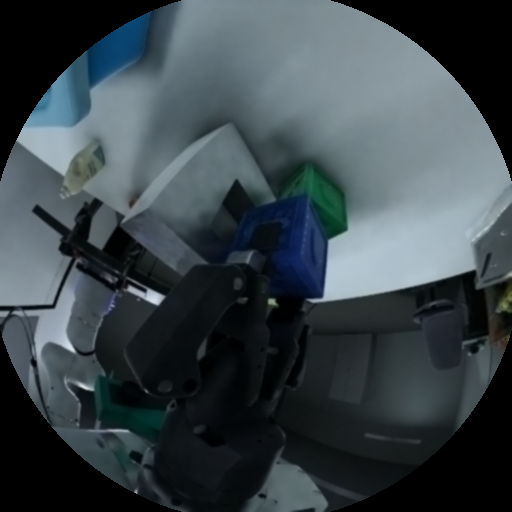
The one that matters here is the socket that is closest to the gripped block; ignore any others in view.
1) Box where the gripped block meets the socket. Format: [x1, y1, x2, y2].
[130, 130, 370, 370]
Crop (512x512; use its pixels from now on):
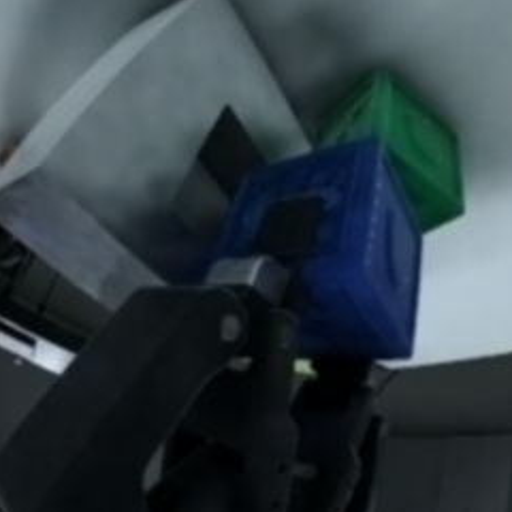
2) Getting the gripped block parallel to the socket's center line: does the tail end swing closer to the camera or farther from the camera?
farther
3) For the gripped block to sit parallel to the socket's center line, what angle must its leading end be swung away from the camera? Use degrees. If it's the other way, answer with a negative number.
-4
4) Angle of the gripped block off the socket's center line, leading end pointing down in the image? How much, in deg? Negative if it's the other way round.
+4
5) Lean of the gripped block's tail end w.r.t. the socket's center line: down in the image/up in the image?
up
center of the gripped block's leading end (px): [263, 268]
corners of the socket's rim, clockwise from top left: [227, 101], [287, 195], [253, 296], [168, 205]
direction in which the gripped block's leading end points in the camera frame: [-0.81, 0.09, 0.58]
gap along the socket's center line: 7.0 mm
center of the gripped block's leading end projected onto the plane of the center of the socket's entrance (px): [248, 268]
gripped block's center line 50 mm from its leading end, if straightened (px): [394, 263]
